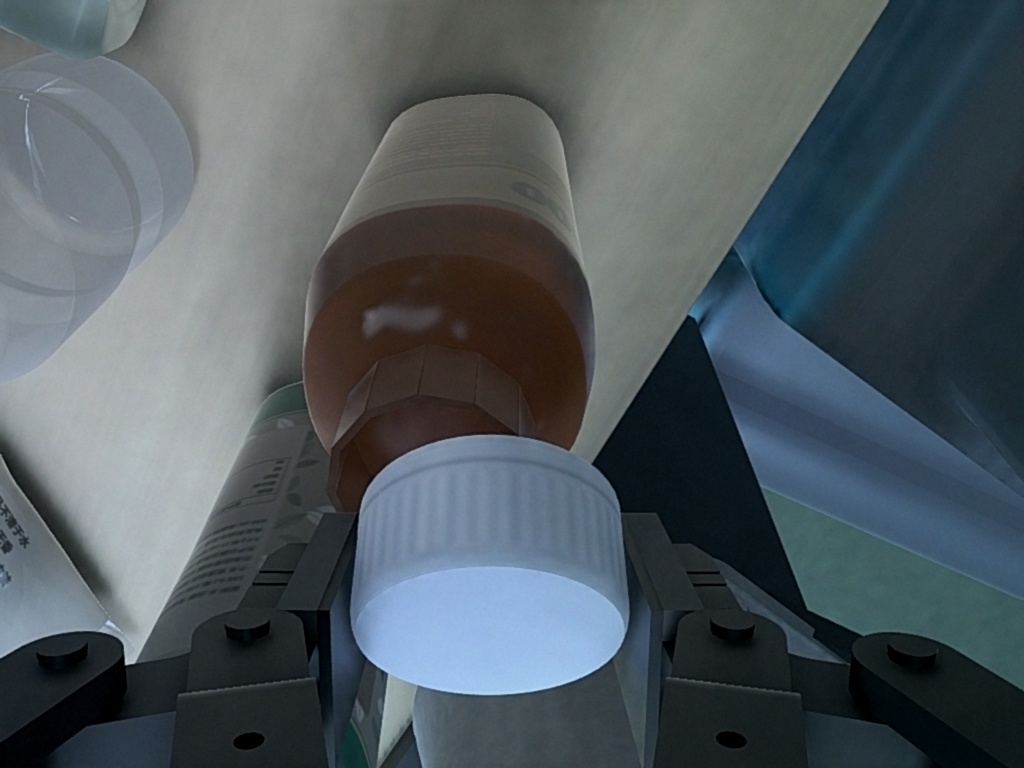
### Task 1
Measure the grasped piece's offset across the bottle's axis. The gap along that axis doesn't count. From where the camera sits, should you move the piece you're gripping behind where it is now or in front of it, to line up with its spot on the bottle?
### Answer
Behind
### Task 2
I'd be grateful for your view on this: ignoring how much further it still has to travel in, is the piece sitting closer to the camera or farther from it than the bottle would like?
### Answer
closer
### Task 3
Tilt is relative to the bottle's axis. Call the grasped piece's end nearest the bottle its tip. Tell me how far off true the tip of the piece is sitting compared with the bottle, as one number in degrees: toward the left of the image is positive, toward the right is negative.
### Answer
3°
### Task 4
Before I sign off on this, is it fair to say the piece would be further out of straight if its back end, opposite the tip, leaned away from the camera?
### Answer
Yes
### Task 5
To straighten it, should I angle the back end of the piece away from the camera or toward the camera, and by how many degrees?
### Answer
Toward the camera, 20 degrees
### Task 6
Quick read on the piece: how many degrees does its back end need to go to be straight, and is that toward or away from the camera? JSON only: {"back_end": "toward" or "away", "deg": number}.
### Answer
{"back_end": "toward", "deg": 20}
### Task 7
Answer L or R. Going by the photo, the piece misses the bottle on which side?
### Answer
R
